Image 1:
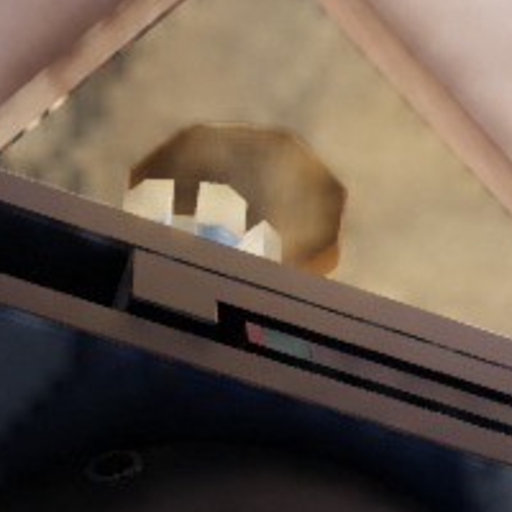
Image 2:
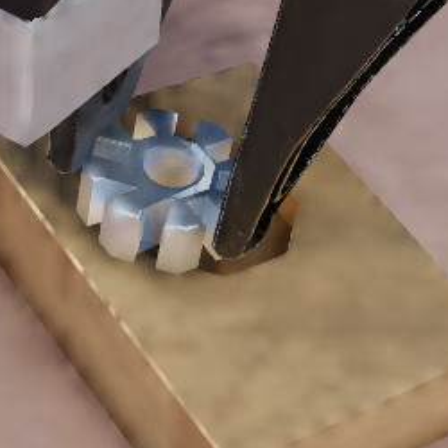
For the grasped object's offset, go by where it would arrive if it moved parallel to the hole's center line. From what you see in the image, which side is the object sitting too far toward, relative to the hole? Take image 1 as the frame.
The left
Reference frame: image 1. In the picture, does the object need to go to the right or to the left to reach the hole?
It needs to go to the right.
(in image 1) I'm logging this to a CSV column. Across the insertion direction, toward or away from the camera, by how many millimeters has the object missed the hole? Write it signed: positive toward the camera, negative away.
-7.6
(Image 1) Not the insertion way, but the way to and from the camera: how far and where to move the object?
7.6 mm closer to the camera
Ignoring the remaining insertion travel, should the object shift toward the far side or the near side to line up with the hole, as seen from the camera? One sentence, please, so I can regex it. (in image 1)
It should shift toward the near side.
